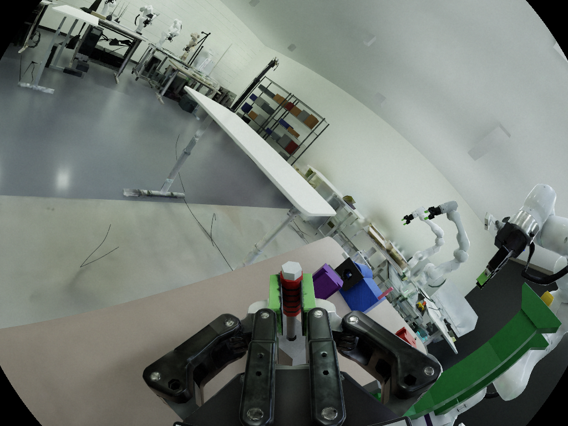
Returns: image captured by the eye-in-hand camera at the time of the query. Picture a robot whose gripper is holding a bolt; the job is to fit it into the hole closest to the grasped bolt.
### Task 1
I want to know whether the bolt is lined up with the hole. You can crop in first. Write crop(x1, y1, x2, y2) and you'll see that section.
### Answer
crop(240, 280, 340, 380)
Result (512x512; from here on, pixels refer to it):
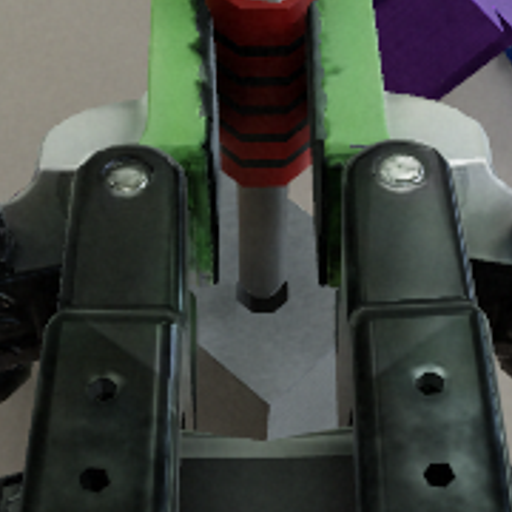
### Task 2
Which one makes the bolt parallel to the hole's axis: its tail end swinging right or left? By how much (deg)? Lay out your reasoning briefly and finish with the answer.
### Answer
Leading end at (262, 287)
50 mm back along its center line: (263, 111)
If it were straight, that would be at (270, 123)
The difference has a component of 7.7 px left
At about 6.88 px/mm, that's 7.7 / 6.88 = 1.1 mm
Its tail end leans asin(1.1 / 50) = 1° that way, so its leading end points right
Final answer: right, 1 deg
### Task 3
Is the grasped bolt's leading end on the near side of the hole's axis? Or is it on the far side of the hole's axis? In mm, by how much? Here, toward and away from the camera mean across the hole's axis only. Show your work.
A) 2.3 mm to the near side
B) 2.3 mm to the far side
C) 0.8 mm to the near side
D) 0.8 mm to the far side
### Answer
Leading end at (262, 287), hole at (262, 291)
Gap along the axis ≈ 5.4 mm
Pushed straight in, it lands at (261, 301)
Its miss has a component of 10.6 px to the near side
Scale that way ≈ 4.61 px/mm
Offset = 10.6 / 4.61 = 2.3 mm
Final answer: A
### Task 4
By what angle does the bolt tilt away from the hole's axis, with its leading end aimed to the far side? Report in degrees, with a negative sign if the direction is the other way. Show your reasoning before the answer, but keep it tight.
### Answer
Leading end at (262, 287)
50 mm back along its center line: (263, 111)
If it were straight, that would be at (270, 123)
The difference has a component of 11.2 px to the far side
At about 5.29 px/mm, that's 11.2 / 5.29 = 2.1 mm
Its tail end leans asin(2.1 / 50) = 2° that way, so its leading end points to the near side
Final answer: -2
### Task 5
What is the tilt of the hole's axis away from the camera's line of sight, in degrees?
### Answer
29 deg
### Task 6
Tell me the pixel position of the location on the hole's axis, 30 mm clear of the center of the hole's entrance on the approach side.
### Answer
(267, 204)
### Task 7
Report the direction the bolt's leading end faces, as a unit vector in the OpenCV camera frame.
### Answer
[0.02, 0.89, 0.45]
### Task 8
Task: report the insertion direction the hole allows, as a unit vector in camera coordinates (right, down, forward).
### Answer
[0.00, 0.87, 0.48]
